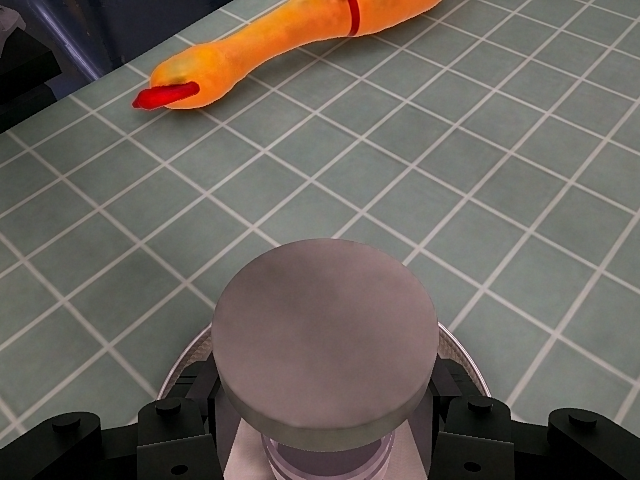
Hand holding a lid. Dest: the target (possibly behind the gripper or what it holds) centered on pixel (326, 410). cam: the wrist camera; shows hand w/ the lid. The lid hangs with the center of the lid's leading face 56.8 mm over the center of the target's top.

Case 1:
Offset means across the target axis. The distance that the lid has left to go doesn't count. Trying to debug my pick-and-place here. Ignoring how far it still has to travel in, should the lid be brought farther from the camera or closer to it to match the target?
Farther
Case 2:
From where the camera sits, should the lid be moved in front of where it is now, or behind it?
behind
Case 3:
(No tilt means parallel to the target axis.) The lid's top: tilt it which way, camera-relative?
Toward the camera.
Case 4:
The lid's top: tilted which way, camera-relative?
Away from the camera.
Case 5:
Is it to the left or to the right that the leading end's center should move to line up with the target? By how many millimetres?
0.2 mm left
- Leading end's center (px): [324, 345]
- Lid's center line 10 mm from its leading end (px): [324, 322]
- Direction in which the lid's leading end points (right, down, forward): [0.01, 0.69, 0.73]
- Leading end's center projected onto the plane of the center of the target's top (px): [328, 423]
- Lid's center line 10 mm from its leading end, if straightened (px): [324, 326]
